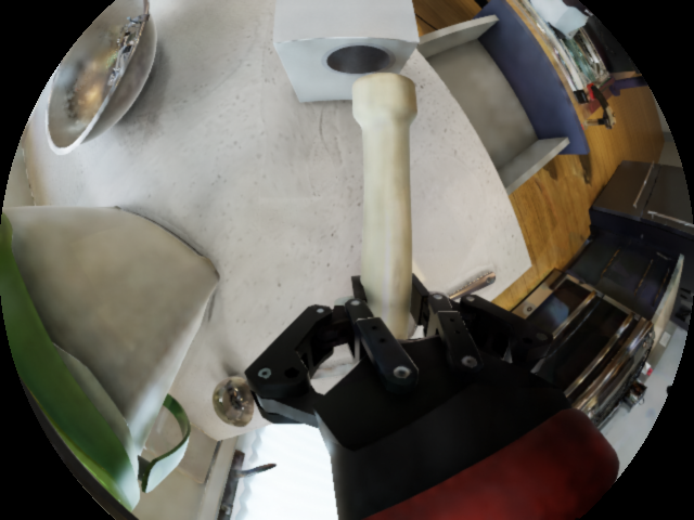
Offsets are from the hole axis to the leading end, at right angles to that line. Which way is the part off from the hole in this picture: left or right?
right
